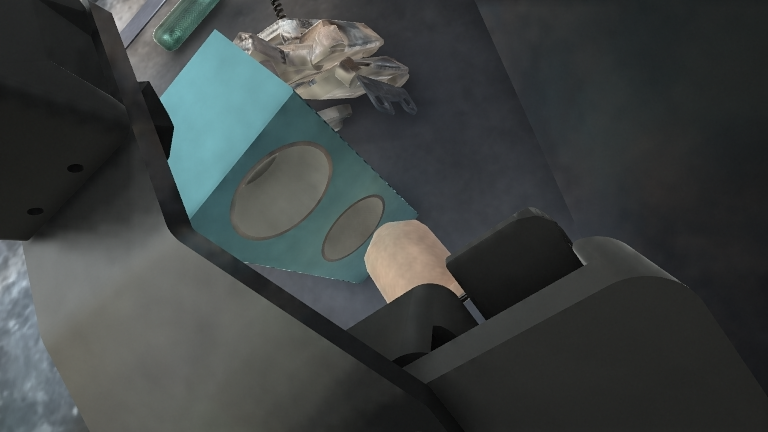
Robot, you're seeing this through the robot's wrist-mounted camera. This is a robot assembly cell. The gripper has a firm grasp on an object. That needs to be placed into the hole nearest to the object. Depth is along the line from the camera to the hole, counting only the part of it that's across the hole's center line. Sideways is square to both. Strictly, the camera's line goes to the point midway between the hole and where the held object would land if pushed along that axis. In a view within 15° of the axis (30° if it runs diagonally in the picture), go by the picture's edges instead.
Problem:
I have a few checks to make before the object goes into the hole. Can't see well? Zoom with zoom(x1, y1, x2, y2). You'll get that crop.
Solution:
zoom(290, 140, 460, 310)
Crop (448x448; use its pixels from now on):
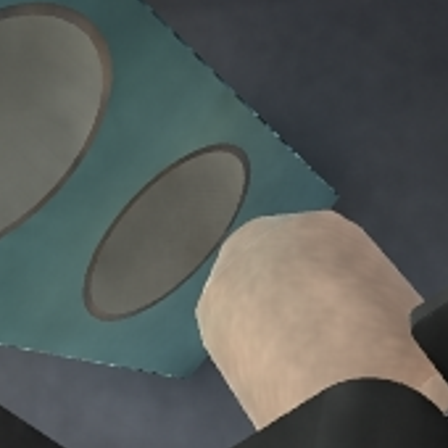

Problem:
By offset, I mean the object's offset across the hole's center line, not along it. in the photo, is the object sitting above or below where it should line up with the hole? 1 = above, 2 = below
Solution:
1

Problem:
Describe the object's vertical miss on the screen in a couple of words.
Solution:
Too far up

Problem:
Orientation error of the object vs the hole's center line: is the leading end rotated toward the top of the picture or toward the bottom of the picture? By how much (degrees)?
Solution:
Up, 12 degrees

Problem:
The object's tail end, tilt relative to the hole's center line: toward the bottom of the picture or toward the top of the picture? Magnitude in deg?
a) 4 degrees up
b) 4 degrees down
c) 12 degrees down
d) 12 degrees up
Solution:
c
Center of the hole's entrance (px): (171, 234)
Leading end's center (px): (245, 235)
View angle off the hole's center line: 64 degrees
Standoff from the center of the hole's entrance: 9.6 mm
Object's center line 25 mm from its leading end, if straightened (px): (361, 337)
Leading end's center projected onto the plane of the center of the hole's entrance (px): (204, 200)
